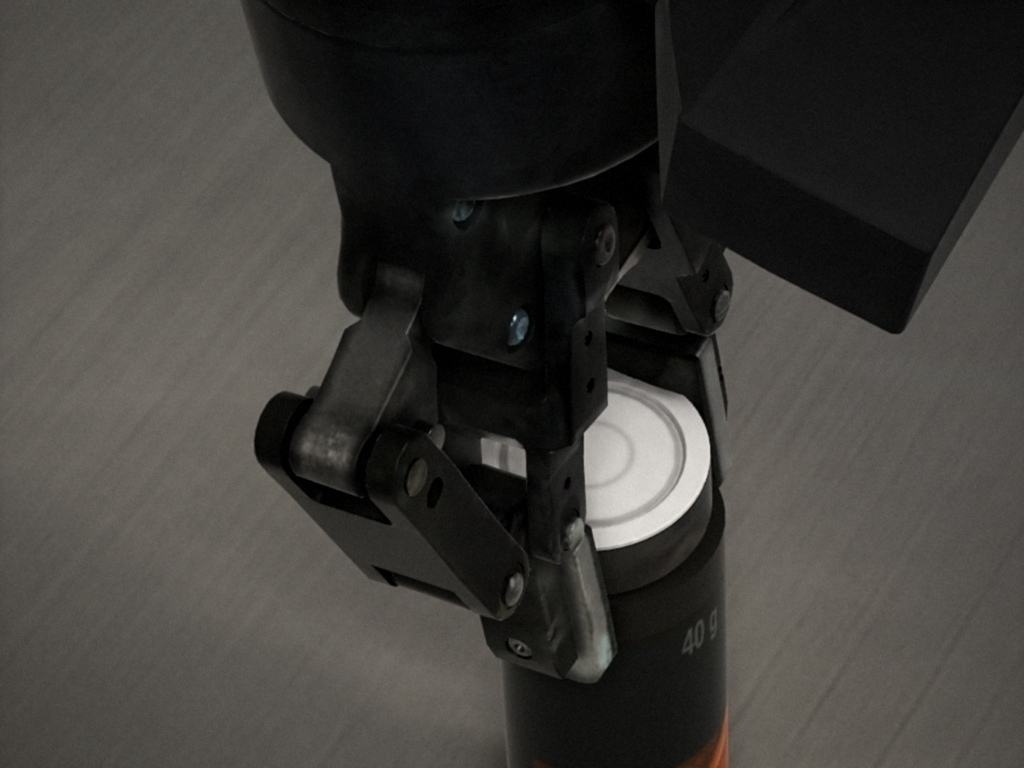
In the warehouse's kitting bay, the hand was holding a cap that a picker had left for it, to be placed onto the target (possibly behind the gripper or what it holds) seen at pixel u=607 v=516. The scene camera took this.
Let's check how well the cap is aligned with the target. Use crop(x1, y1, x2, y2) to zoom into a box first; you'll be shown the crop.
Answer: crop(370, 220, 870, 720)
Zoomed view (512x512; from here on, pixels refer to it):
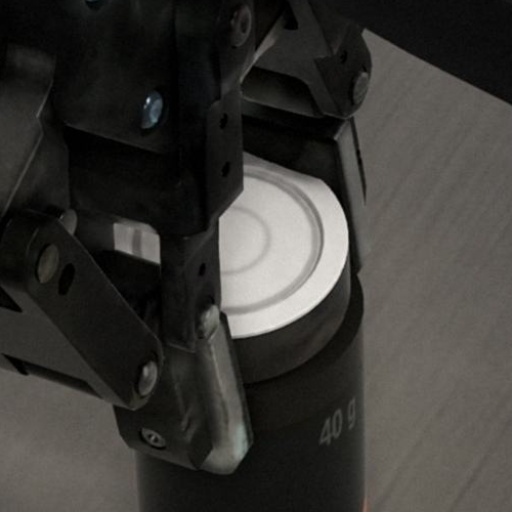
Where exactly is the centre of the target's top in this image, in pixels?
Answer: (243, 304)
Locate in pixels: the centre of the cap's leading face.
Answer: (228, 288)
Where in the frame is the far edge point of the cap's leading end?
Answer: (223, 195)
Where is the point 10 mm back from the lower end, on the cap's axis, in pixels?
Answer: (226, 250)
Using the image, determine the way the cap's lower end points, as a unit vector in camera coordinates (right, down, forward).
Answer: [0.06, 0.65, 0.76]
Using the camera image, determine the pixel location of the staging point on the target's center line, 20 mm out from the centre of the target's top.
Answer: (238, 221)
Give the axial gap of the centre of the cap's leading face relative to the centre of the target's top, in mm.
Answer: 3.2
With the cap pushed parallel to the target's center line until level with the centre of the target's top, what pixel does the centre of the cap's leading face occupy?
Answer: (229, 301)
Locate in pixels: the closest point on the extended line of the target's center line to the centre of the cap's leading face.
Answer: (242, 291)
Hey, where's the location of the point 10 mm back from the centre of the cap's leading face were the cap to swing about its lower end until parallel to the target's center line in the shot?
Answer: (226, 246)
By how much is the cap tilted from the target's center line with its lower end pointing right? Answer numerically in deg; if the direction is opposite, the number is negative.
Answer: 0.6
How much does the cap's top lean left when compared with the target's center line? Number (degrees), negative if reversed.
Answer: 0.6
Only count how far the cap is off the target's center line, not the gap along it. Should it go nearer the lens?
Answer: Yes
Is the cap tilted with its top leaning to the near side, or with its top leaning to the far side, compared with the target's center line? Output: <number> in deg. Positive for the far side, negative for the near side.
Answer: -4.3
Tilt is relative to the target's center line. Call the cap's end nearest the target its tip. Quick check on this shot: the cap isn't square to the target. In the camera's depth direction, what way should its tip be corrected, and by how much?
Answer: Toward the camera, 4.3°
